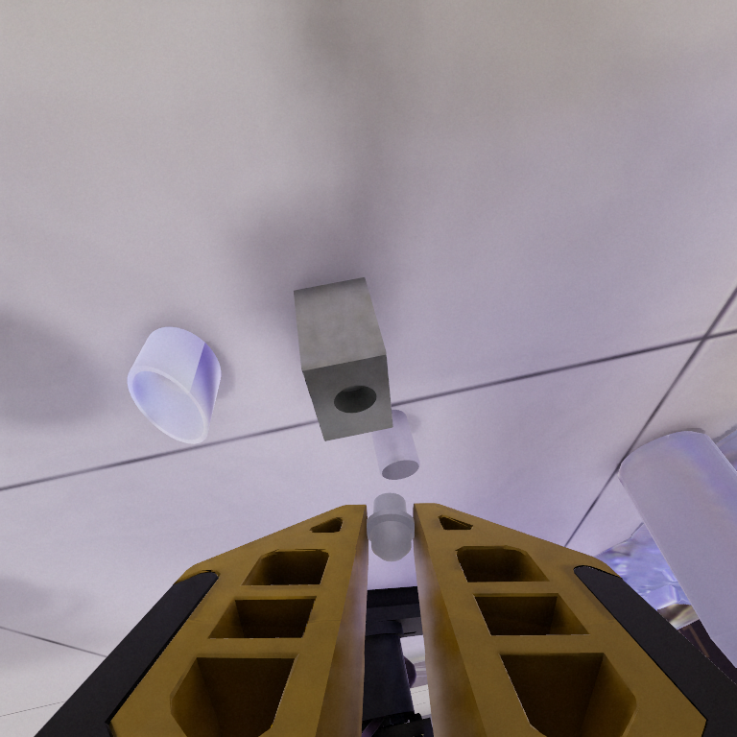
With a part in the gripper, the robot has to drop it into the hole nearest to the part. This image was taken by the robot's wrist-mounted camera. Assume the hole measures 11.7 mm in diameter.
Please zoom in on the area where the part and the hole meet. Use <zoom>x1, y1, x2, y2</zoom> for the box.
<zoom>230, 330, 520, 620</zoom>
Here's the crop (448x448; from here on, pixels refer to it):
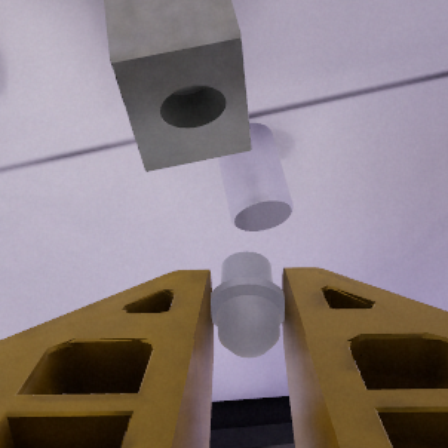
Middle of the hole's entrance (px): x=193, y=107
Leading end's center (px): x=246, y=268
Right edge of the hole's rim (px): x=226, y=100
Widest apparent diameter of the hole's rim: 67 px
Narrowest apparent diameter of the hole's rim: 41 px
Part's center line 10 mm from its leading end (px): x=248, y=328
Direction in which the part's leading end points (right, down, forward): [0.01, -0.53, 0.85]
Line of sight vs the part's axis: 50 degrees
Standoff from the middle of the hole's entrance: 30.7 mm

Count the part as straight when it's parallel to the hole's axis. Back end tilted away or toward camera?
toward

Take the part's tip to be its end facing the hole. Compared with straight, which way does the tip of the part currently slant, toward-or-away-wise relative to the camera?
Away from the camera

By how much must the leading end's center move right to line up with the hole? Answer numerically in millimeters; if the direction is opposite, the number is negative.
-3.0

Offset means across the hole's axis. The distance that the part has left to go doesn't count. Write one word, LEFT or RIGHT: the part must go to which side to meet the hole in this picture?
LEFT

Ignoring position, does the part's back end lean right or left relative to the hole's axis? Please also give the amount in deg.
Left, 8 degrees

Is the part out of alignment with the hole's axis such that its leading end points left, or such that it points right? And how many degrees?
Right, 8 degrees
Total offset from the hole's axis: 3.0 mm
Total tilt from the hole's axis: 19 degrees
